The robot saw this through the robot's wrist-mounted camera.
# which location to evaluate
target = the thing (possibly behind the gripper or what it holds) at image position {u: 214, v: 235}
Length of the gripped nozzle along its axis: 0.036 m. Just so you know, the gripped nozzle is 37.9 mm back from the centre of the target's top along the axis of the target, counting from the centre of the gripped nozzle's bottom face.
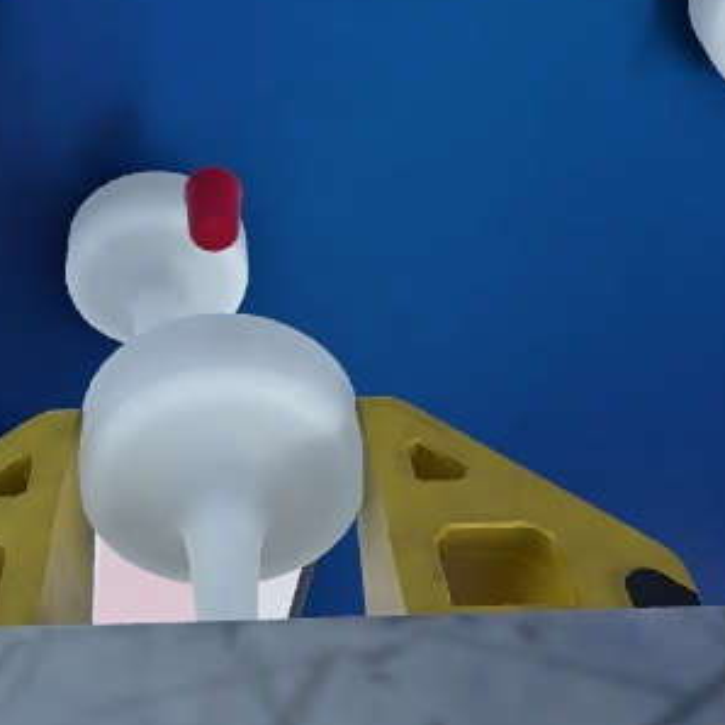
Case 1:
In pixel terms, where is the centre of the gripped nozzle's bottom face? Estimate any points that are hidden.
[219, 426]
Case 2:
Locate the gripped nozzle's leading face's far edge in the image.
[222, 526]
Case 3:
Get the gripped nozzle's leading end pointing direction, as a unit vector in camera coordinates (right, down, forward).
[0.00, -0.63, 0.77]
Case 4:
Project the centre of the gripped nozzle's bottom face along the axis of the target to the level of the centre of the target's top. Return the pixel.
[213, 227]
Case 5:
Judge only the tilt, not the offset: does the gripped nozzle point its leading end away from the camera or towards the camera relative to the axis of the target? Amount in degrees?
8° away
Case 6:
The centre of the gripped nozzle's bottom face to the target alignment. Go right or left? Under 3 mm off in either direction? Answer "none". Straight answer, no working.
none
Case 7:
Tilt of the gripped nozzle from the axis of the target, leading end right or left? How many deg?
0°
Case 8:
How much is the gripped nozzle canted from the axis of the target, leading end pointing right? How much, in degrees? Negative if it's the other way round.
0
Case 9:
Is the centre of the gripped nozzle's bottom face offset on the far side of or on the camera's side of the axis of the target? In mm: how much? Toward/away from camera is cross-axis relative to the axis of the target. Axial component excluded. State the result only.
2 mm to the camera's side
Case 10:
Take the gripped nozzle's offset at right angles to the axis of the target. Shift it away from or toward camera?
Away
